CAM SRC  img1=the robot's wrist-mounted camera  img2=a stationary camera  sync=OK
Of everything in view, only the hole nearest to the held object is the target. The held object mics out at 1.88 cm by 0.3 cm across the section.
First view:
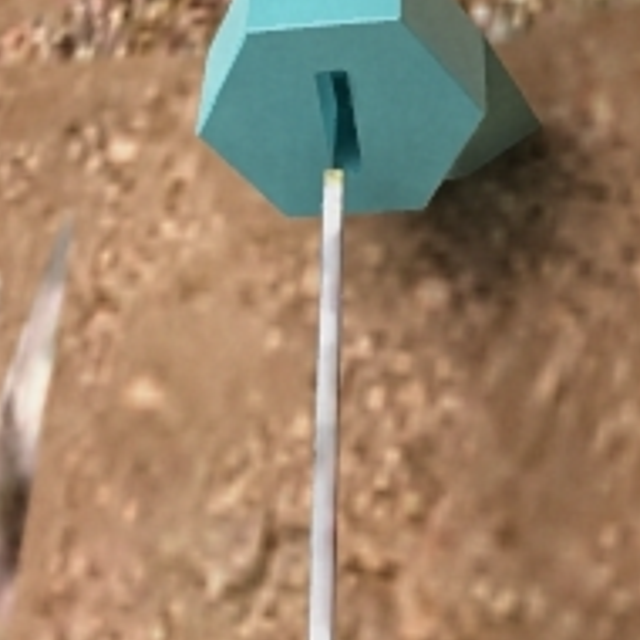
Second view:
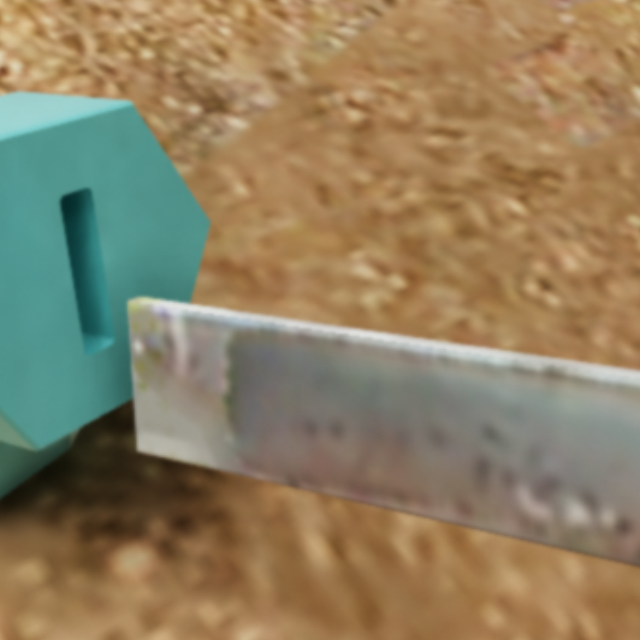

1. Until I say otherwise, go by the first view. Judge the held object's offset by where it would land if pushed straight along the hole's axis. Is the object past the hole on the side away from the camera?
Yes

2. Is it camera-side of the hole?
No.

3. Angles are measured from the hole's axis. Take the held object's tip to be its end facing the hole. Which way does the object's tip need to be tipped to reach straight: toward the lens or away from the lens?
Toward the lens, by 2°.

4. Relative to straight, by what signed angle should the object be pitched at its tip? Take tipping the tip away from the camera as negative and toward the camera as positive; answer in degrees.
+2°

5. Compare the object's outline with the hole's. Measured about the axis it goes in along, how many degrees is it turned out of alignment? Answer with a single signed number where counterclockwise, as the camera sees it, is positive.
-7 degrees

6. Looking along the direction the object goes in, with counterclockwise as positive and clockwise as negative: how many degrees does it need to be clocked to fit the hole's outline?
7°

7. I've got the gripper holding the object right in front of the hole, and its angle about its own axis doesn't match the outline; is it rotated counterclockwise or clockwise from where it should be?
It's rotated 7° clockwise from where it should be.
